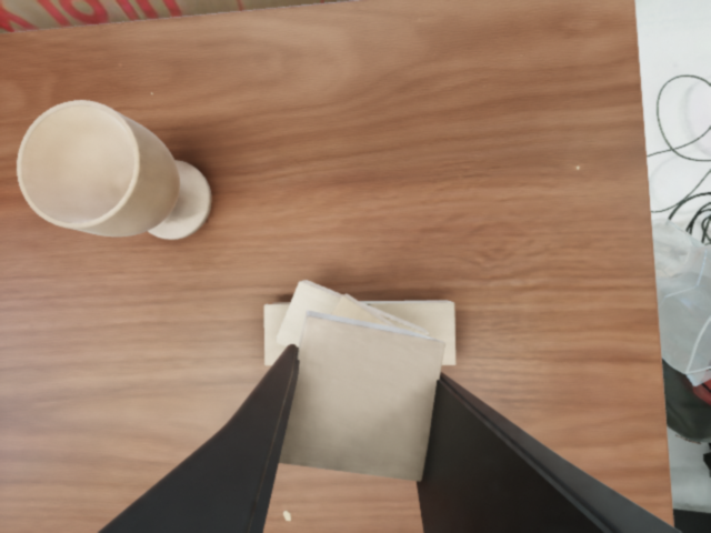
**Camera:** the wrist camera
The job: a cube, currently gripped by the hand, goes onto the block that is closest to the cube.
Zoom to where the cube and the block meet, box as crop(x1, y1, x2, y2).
crop(220, 270, 450, 500)
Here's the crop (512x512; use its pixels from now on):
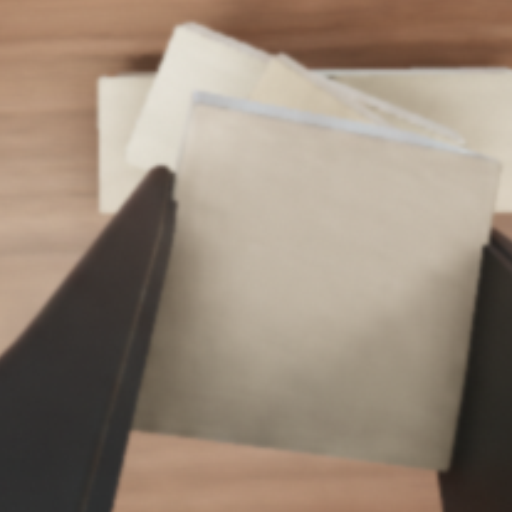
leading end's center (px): (282, 220)
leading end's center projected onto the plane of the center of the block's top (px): (296, 171)
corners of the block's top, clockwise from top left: (272, 55), (417, 149), (321, 296), (179, 200)
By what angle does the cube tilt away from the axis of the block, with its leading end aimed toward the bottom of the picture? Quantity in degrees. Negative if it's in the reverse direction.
3.2
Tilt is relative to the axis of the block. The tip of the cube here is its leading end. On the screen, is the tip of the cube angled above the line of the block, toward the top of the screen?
No
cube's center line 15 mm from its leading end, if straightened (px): (271, 261)
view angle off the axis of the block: 13.2 deg
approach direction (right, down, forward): [0.06, 0.03, 1.00]
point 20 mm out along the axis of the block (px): (288, 207)
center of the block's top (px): (297, 175)
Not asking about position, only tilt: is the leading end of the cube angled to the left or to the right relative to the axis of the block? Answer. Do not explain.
left
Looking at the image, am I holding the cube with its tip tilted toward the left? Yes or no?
Yes
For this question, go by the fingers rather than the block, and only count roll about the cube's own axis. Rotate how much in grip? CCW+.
+1.9°
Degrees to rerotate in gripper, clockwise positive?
-1.9°
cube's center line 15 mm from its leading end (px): (301, 252)
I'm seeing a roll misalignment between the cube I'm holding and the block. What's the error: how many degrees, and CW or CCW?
21.0° CCW
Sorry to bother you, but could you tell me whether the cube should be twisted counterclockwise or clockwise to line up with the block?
Clockwise
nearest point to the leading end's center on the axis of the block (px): (283, 225)
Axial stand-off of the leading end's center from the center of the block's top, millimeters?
Unclear from nearly end-on: probably 21 to 35 mm. A side view would settle it.
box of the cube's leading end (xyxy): [141, 88, 413, 352]
